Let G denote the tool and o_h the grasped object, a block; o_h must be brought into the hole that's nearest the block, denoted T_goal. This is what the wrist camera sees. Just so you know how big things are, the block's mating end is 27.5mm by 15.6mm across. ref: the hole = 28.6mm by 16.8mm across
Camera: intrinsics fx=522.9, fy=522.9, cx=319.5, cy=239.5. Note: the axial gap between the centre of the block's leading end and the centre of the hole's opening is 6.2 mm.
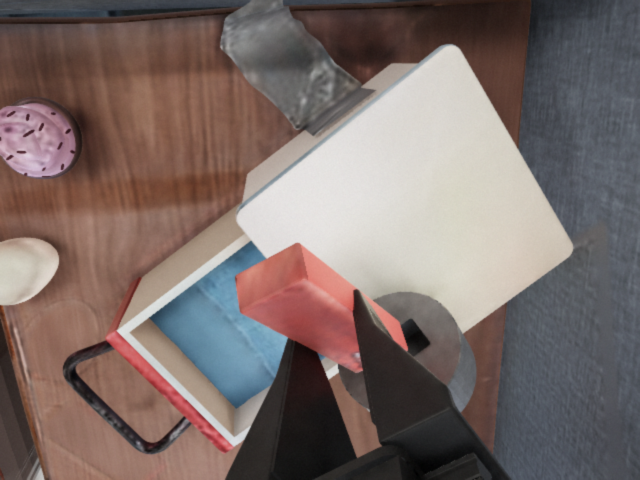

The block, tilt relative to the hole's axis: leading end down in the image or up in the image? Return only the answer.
up

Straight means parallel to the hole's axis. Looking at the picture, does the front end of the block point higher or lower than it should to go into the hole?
higher

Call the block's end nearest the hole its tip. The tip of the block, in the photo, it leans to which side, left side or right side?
right

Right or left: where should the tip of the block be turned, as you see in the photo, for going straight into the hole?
left

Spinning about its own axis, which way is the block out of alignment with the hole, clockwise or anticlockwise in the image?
It's out clockwise.

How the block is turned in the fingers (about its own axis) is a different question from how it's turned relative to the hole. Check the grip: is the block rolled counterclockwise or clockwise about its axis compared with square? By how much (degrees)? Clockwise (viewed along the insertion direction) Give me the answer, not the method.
clockwise, 5.0°
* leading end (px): (377, 347)
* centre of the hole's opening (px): (395, 348)
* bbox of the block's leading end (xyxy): [348, 320, 409, 374]
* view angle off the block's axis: 29.5°
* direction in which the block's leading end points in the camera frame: [0.51, 0.43, 0.75]
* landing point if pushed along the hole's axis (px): (382, 352)
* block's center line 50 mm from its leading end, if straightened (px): (332, 298)
